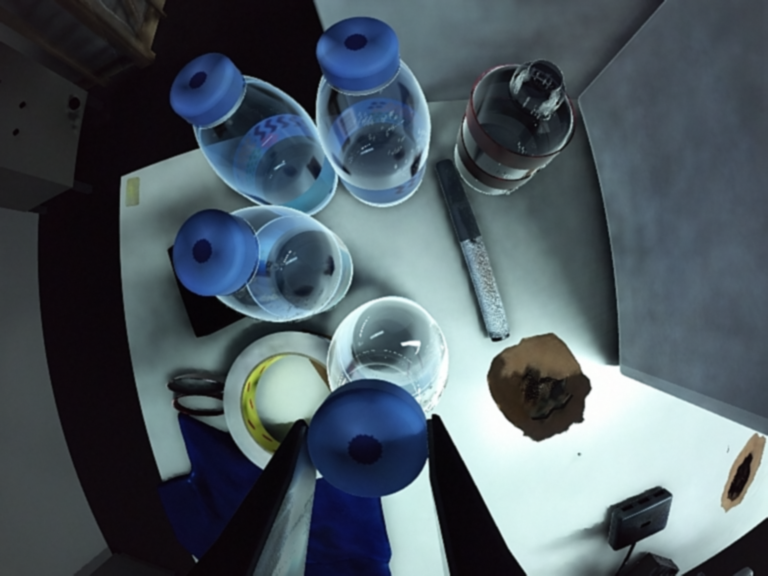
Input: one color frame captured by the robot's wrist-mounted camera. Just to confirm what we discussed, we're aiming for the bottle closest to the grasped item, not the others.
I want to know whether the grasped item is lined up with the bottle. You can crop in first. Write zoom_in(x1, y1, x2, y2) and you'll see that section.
zoom_in(240, 260, 480, 500)
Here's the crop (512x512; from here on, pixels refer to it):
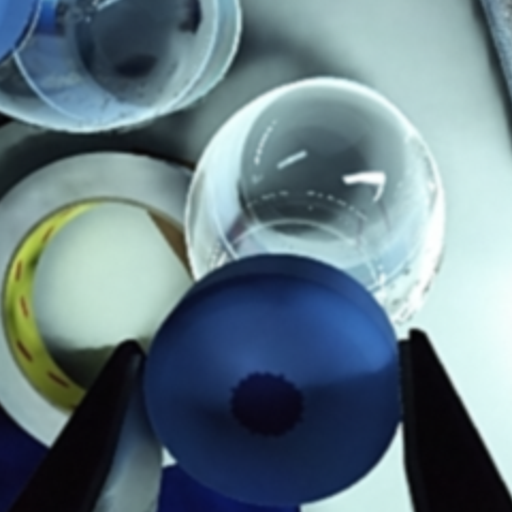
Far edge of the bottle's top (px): (277, 369)
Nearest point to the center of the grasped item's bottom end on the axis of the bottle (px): (281, 352)
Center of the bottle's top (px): (298, 285)
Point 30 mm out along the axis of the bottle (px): (281, 351)
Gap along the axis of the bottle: 30.2 mm
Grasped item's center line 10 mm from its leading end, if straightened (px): (272, 396)
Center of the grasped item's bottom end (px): (280, 364)
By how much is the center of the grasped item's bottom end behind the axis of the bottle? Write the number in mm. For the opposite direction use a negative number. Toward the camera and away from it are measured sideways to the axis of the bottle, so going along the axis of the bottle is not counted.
1.8
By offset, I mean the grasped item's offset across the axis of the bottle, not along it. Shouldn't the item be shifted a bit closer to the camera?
Yes
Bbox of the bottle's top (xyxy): [206, 194, 391, 370]
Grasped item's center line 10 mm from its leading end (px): (271, 396)
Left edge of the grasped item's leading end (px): (166, 333)
